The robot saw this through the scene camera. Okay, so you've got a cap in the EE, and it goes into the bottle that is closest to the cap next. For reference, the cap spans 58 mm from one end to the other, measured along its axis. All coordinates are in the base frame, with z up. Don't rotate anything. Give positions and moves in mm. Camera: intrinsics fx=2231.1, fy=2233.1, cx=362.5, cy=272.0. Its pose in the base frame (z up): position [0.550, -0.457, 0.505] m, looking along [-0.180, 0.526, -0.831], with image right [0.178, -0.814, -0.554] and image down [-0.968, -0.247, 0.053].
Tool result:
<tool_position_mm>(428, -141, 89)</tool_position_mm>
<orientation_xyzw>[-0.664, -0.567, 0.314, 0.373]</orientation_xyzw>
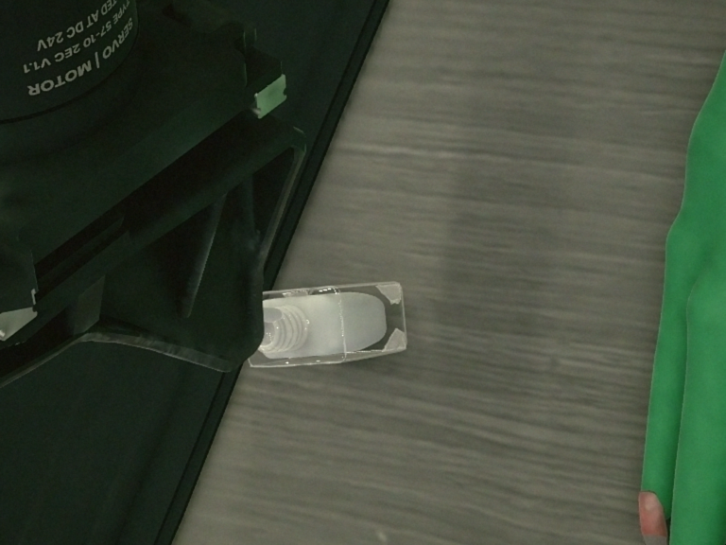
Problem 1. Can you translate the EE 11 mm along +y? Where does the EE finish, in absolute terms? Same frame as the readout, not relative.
(428, -130, 89)
